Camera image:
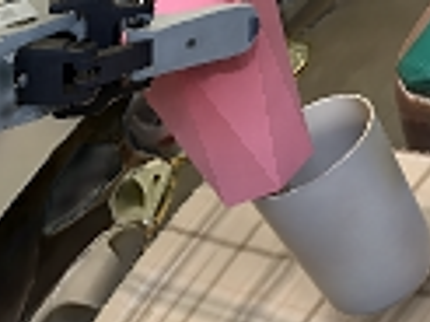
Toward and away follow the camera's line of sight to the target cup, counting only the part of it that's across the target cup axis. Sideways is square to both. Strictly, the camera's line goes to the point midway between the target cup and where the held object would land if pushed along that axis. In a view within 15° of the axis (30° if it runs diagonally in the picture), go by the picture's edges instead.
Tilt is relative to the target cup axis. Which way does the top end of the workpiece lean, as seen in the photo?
Right

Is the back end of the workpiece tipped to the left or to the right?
right

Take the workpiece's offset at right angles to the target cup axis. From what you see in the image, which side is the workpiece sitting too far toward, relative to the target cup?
The left

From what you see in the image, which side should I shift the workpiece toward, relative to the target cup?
The right

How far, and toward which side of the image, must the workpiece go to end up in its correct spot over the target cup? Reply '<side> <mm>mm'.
right 23mm
